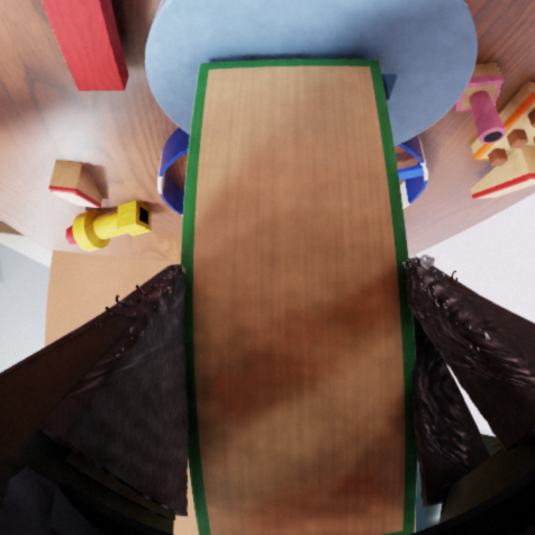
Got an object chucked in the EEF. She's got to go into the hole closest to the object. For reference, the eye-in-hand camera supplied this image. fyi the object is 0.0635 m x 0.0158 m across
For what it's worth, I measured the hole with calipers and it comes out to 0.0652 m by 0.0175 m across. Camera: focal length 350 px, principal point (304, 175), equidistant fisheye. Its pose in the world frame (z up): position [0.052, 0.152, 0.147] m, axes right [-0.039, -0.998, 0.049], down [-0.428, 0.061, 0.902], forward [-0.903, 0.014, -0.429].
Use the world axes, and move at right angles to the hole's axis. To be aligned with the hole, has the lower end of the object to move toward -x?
Yes
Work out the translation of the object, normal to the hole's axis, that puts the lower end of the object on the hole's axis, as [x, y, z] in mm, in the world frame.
[-14.1, -9.0, 0.0]
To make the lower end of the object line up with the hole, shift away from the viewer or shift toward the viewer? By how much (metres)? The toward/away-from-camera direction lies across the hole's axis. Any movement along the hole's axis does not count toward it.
0.0140 m away
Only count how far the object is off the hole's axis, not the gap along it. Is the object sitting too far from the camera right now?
No
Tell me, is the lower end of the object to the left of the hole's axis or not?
Yes
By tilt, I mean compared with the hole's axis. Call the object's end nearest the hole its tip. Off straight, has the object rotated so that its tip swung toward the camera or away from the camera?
Toward the camera
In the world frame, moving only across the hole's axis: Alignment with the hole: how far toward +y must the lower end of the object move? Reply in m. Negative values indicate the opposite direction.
-0.0090
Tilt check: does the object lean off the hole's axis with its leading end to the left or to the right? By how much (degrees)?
1° right
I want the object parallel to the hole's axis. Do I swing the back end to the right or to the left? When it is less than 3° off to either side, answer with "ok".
ok
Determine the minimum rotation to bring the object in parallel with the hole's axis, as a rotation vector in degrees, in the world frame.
[1, 4, 0]
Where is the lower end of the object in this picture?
(289, 71)
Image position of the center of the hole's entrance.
(314, 88)
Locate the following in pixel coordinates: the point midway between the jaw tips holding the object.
(295, 282)
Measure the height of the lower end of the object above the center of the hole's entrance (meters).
0.0026
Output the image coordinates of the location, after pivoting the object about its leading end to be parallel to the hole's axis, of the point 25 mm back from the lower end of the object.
(291, 128)
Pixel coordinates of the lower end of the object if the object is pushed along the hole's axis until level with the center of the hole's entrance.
(289, 66)
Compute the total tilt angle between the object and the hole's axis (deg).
4
